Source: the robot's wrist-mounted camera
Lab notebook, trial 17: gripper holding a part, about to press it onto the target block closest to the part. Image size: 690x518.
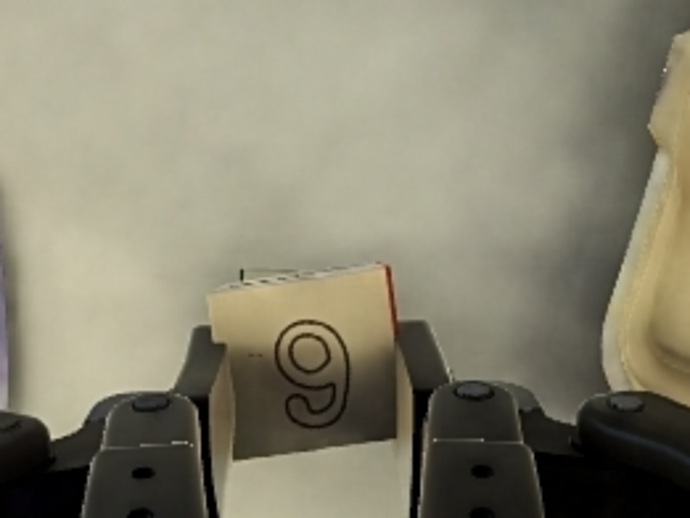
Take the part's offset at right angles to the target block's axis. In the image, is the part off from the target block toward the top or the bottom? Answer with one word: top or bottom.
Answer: bottom
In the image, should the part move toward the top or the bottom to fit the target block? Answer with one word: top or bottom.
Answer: top
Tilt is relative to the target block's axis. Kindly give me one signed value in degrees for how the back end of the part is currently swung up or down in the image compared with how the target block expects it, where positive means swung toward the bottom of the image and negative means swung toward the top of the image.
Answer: +11.2°
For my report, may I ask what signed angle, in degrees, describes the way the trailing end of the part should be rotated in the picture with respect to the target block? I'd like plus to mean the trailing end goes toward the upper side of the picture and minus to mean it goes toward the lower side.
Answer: +11.2°
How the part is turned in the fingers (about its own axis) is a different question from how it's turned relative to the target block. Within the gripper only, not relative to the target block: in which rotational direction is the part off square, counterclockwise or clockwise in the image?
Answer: Counterclockwise
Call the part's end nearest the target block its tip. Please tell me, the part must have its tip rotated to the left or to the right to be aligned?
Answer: To the right.
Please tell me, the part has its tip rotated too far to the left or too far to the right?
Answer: Too far to the left.
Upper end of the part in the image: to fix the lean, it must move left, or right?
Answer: left
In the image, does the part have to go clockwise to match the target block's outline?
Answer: Yes.
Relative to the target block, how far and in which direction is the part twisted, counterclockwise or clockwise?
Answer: It's twisted 10.4° counterclockwise.
